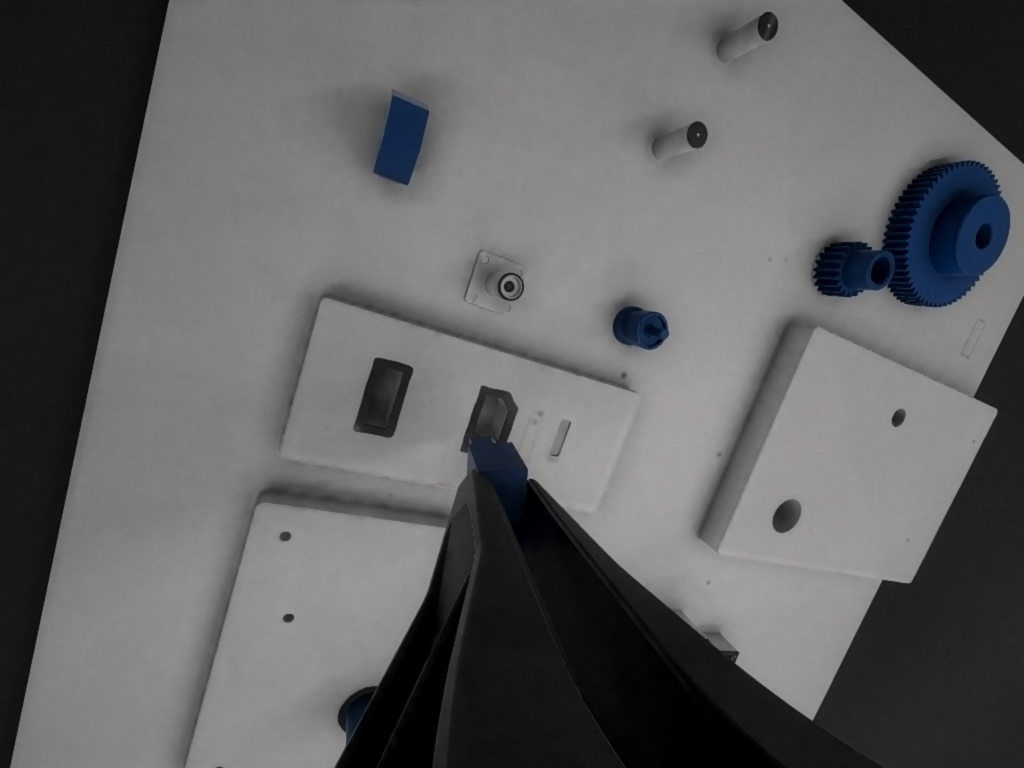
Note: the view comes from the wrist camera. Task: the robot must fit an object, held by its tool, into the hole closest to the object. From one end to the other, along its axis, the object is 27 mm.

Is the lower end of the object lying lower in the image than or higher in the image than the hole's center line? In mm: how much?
Lower, 3.2 mm
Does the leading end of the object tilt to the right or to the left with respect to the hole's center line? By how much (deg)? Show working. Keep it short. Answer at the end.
Leading end at x=481, y=463
10 mm back along its center line: x=488, y=478
If it were straight, that would be at x=491, y=477
The difference has a component of 3.2 px to the left
At about 3.58 px/mm, that's 3.2 / 3.58 = 0.9 mm
Its tail end leans asin(0.9 / 10) = 5° that way, so its leading end points to the right
So: Right, 5 deg
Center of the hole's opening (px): x=491, y=423
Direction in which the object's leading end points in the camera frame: [-0.23, -0.26, 0.94]
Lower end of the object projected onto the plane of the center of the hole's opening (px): x=463, y=435
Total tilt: 5 deg
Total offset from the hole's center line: 10.2 mm
